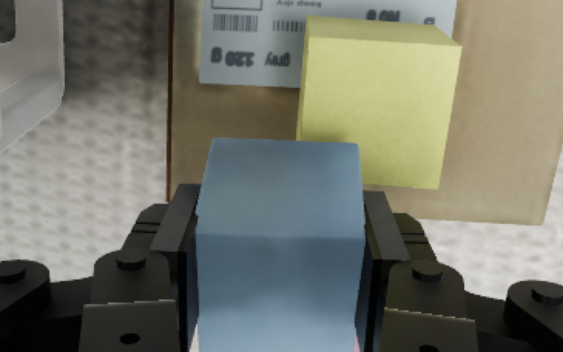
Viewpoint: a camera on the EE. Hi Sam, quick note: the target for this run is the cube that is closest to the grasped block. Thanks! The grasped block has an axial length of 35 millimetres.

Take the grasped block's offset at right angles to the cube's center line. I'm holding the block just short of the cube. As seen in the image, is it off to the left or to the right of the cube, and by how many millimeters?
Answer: To the left, 24 mm
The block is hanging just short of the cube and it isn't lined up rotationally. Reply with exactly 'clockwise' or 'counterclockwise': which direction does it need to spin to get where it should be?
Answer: clockwise
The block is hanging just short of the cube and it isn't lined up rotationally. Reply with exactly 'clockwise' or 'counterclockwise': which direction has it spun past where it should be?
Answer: counterclockwise
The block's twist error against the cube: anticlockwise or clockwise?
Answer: The twist error is anticlockwise.
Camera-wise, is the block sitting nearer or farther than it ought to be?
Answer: farther
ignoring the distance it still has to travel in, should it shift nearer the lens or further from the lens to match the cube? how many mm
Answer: nearer the lens, 17 mm
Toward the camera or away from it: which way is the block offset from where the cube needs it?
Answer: Away
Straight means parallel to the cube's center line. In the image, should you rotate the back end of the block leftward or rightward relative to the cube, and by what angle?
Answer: Rightward, 2°
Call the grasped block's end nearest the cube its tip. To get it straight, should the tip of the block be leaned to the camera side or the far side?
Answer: Lean it 13° to the far side.
